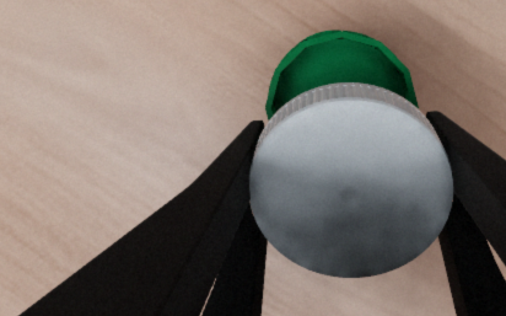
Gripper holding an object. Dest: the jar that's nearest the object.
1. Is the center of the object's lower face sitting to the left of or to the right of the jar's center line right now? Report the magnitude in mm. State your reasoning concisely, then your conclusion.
Leading end at (347, 172), jar at (341, 108)
Gap along the axis ≈ 7.4 mm
Pushed straight on, it lands at (345, 163)
Its miss has a component of 4.8 px to the right
Scale that way ≈ 4.32 px/mm
Offset = 4.8 / 4.32 = 1.1 mm
=> Right, 1.1 mm
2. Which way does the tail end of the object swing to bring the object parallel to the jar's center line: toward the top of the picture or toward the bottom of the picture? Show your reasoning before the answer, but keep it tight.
Leading end at (347, 172)
10 mm back along its center line: (349, 198)
If it were straight, that would be at (350, 187)
The difference has a component of 11.2 px toward the bottom of the picture
At about 5.0 px/mm, that's 11.2 / 5.0 = 2.2 mm
Its tail end leans asin(2.2 / 10) = 13° that way, so its leading end points toward the top of the picture
=> Up
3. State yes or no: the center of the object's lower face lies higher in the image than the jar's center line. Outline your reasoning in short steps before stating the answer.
Leading end at (347, 172), jar at (341, 108)
Gap along the axis ≈ 7.4 mm
Pushed straight on, it lands at (345, 163)
Its miss has a component of 54.2 px toward the bottom of the picture
Scale that way ≈ 4.25 px/mm
Offset = 54.2 / 4.25 = 12.8 mm
=> No
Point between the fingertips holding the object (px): (344, 134)
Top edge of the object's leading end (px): (349, 82)
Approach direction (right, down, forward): [0.05, -0.09, 0.99]
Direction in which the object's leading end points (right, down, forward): [0.06, -0.31, 0.95]
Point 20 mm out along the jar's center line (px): (346, 124)
